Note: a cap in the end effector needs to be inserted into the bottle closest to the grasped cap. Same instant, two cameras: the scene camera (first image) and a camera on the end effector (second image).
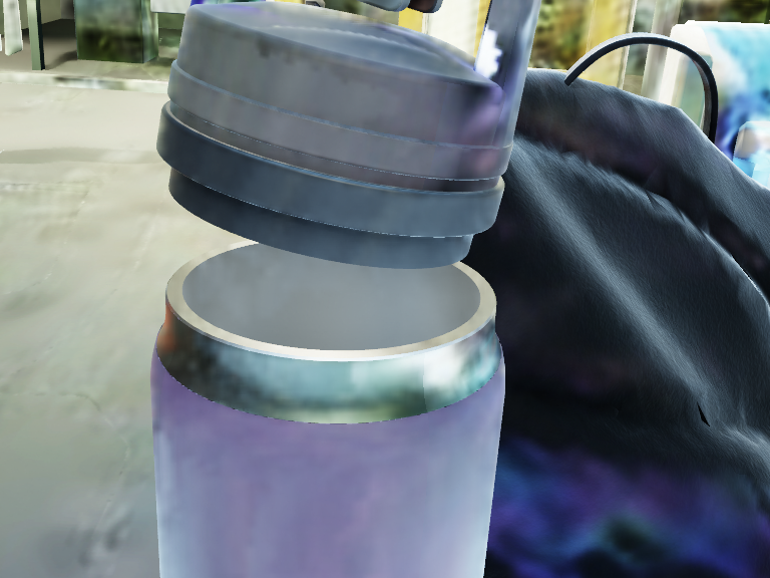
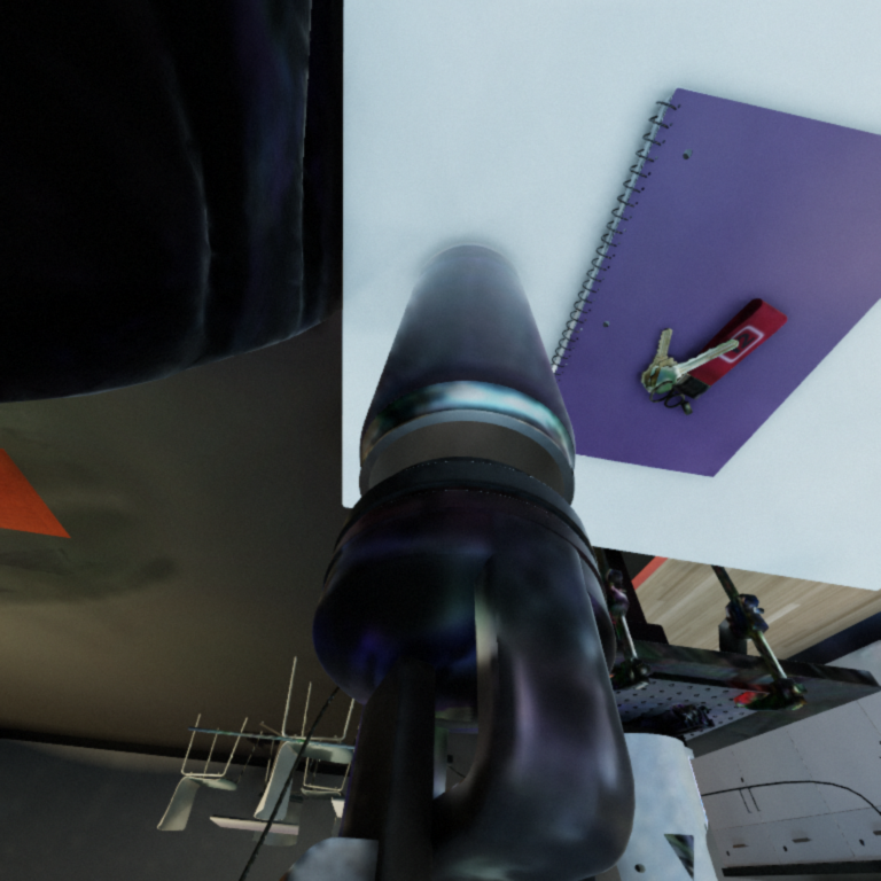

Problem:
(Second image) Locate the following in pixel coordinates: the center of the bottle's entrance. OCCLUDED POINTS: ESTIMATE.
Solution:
(464, 497)
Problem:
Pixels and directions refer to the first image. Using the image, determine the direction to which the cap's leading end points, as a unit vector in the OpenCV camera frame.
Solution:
[-0.23, 0.92, 0.32]
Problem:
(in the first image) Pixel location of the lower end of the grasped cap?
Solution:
(322, 211)
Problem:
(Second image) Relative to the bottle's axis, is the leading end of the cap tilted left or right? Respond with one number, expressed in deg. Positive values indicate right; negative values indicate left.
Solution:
0
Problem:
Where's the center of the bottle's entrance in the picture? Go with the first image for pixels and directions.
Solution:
(333, 285)
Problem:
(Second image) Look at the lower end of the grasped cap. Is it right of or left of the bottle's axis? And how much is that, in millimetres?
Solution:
Left, 0.5 mm
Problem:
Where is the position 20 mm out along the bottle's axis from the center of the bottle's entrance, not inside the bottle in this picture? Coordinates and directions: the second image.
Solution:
(463, 544)
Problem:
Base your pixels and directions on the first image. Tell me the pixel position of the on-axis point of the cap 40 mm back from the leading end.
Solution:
(360, 35)
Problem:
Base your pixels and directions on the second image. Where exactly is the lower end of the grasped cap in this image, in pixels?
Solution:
(462, 545)
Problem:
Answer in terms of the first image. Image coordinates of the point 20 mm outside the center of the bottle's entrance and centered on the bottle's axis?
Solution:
(336, 204)
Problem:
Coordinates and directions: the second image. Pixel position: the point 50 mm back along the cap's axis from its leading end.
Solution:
(457, 717)
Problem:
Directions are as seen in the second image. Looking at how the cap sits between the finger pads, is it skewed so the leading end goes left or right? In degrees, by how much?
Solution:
Right, 1°
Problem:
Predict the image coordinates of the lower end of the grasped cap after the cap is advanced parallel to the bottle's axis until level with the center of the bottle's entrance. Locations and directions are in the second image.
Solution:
(463, 503)
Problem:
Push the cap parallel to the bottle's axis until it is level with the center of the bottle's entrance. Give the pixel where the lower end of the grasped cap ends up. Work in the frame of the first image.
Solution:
(320, 285)
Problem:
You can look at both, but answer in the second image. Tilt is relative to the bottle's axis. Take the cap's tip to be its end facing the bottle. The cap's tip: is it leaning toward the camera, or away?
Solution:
away
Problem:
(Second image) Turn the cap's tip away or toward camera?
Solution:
toward
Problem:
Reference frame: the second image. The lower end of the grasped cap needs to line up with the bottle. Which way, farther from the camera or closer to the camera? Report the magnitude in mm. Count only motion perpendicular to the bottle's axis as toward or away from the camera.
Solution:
Closer, 3.0 mm
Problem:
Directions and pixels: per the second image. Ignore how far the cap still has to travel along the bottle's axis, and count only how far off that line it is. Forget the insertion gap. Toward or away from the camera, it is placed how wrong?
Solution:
Too far away from the camera
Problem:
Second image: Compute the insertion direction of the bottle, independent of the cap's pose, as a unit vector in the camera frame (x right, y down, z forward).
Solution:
[0.06, -0.64, 0.77]
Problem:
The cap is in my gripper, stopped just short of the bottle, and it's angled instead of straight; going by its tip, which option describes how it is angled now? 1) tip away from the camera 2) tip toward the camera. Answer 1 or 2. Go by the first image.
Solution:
2
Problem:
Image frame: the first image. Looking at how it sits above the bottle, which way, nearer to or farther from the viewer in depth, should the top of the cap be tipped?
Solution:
Toward the viewer
